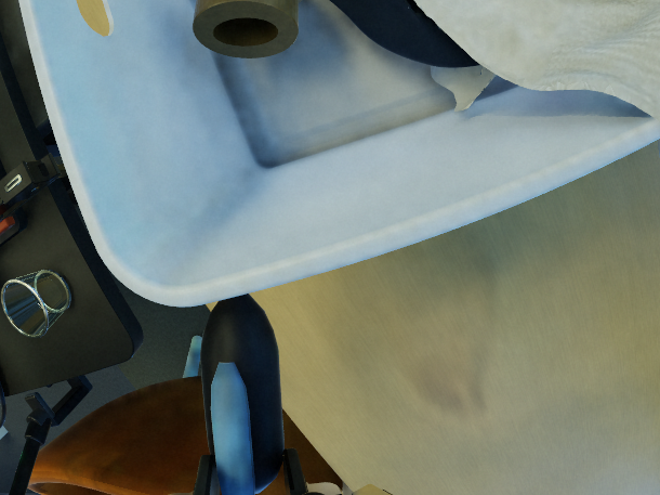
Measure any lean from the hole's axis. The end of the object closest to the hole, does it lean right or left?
It leans left.
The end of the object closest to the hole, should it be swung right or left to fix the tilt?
It should be swung right.
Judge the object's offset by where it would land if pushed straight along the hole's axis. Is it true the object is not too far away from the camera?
No
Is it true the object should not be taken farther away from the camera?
Yes
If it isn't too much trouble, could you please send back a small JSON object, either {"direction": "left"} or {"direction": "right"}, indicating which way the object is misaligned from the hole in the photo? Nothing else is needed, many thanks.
{"direction": "right"}
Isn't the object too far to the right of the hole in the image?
Yes
